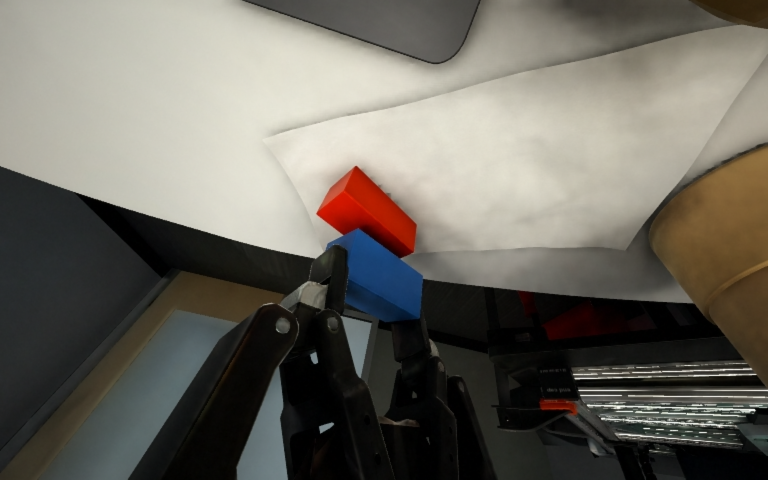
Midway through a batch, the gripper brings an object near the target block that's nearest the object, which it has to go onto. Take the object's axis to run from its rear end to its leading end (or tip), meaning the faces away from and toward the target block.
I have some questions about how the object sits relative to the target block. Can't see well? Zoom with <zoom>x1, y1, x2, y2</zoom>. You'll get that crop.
<zoom>280, 150, 460, 330</zoom>
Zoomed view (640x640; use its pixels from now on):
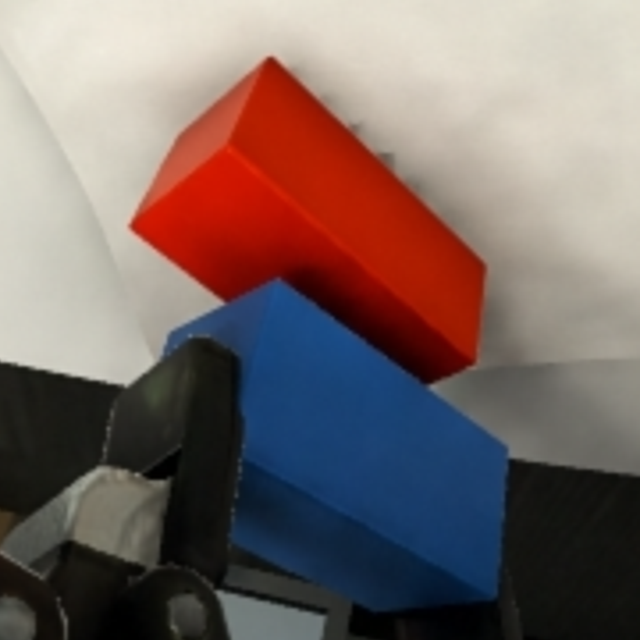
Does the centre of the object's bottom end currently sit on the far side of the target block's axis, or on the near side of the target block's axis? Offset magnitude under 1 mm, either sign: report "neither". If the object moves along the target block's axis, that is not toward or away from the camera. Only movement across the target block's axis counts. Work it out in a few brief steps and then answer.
Leading end at (347,390), target block at (308,300)
Gap along the axis ≈ 8.1 mm
Pushed straight on, it lands at (355,355)
Its miss has a component of 41.1 px to the far side
Scale that way ≈ 3.67 px/mm
Offset = 41.1 / 3.67 = 11.2 mm
Answer: Far side
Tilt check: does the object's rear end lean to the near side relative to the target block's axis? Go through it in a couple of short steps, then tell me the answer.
Leading end at (347,390)
20 mm back along its center line: (325,495)
If it were straight, that would be at (324,488)
The difference has a component of 7.9 px to the far side
At about 3.16 px/mm, that's 7.9 / 3.16 = 2.5 mm
Its rear end leans asin(2.5 / 20) = 7° that way, so its leading end points to the near side
Answer: No
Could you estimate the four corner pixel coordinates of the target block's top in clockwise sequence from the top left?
(122,228), (227,143), (480,367), (367,416)
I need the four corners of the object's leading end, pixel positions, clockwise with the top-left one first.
(168,329), (278,274), (511,445), (397,473)
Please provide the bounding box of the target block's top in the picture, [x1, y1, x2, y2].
[122, 143, 480, 416]
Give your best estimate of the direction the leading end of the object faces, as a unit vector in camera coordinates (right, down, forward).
[0.16, -0.81, 0.57]
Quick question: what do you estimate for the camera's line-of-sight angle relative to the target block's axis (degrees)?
48
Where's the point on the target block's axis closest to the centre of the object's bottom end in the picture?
(297,335)
